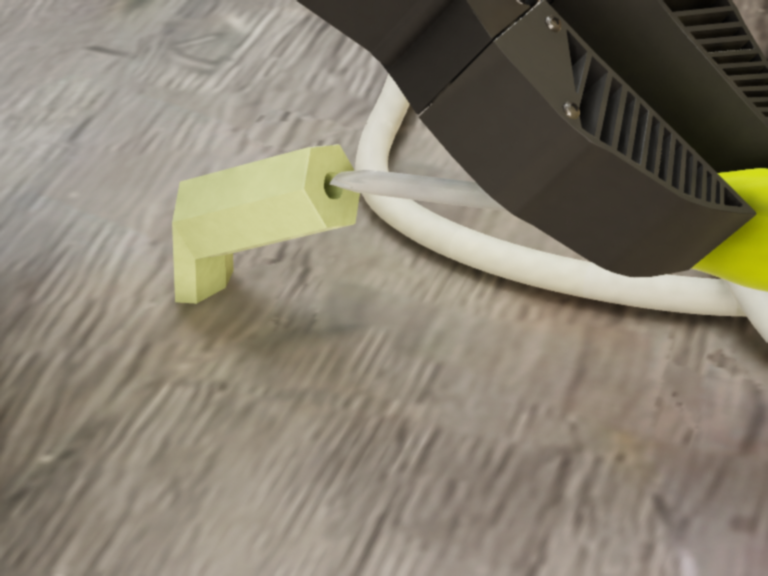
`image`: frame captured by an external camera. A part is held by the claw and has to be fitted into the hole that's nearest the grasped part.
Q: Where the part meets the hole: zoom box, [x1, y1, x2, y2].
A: [290, 90, 450, 250]
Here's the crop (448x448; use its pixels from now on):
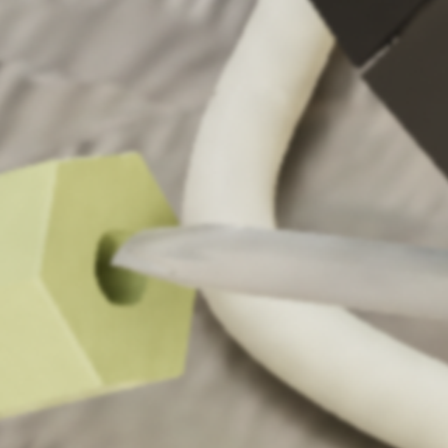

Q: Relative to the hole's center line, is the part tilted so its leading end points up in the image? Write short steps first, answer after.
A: Leading end at (126, 246)
20 mm back along its center line: (335, 271)
If it were straight, that would be at (315, 198)
The difference has a component of 76.1 px down in the image
At about 12.36 px/mm, that's 76.1 / 12.36 = 6.2 mm
Its back end leans asin(6.2 / 20) = 18° that way, so its leading end points up in the image
Answer: yes

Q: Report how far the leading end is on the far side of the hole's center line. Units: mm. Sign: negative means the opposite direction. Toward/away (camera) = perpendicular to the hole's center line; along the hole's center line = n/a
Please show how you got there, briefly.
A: Leading end at (126, 246), hole at (121, 267)
Gap along the axis ≈ 1.2 mm
Pushed straight in, it lands at (115, 249)
Its miss has a component of 1.2 px closer to the camera
Scale that way ≈ 7.47 px/mm
Offset = 1.2 / 7.47 = 0.2 mm
Answer: -0.2

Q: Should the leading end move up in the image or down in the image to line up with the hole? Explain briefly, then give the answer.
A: Leading end at (126, 246), hole at (121, 267)
Gap along the axis ≈ 1.2 mm
Pushed straight in, it lands at (115, 249)
Its miss has a component of 19.5 px up in the image
Scale that way ≈ 12.09 px/mm
Offset = 19.5 / 12.09 = 1.6 mm
Answer: down

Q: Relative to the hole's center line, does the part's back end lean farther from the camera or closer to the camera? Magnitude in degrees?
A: farther, 5 degrees

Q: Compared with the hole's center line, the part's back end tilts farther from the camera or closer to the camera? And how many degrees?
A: farther, 5 degrees

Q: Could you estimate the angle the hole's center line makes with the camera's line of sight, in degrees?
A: 52 degrees

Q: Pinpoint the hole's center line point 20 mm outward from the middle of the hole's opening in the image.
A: (309, 220)
